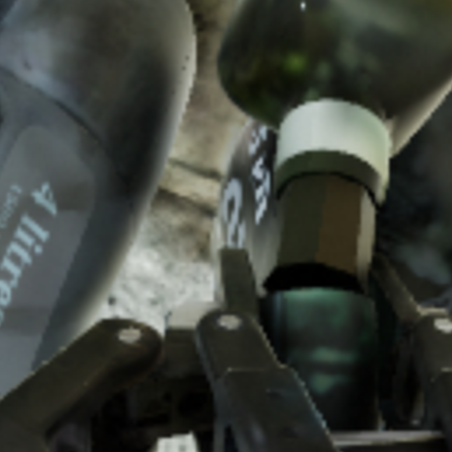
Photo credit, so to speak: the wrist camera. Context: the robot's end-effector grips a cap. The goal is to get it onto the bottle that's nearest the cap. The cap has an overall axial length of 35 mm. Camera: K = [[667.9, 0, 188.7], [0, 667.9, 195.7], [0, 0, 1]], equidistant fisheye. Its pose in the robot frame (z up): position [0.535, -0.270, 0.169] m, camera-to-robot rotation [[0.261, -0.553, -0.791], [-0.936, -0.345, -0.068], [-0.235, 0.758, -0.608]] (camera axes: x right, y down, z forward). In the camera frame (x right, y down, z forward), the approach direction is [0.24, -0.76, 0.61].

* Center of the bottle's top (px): (313, 291)
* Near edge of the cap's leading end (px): (316, 288)
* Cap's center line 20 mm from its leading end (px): (311, 393)
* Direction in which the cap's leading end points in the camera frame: [0.04, -0.90, 0.44]
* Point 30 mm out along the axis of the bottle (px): (294, 408)
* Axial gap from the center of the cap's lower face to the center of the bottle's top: 5 mm
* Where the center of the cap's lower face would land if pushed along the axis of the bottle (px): (312, 291)
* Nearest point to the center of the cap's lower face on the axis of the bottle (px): (311, 308)
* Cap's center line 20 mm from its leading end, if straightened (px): (296, 386)
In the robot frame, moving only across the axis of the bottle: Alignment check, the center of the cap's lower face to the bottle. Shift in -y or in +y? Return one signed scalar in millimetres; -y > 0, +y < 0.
0
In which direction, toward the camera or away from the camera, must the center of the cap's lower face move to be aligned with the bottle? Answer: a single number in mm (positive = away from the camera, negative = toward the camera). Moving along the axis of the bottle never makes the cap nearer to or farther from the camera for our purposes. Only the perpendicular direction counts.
0
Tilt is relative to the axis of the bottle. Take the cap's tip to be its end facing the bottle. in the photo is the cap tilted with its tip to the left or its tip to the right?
left
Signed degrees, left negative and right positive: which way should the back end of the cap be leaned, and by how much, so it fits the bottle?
-10°
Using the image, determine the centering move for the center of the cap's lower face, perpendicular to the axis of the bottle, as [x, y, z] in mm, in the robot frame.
[0.3, -0.3, 0.0]
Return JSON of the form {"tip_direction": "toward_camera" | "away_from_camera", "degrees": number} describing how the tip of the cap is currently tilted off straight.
{"tip_direction": "toward_camera", "degrees": 14}
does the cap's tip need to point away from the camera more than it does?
yes
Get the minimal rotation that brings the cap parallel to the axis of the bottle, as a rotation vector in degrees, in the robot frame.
[-14, 9, 0]
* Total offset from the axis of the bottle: 0 mm
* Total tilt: 17°
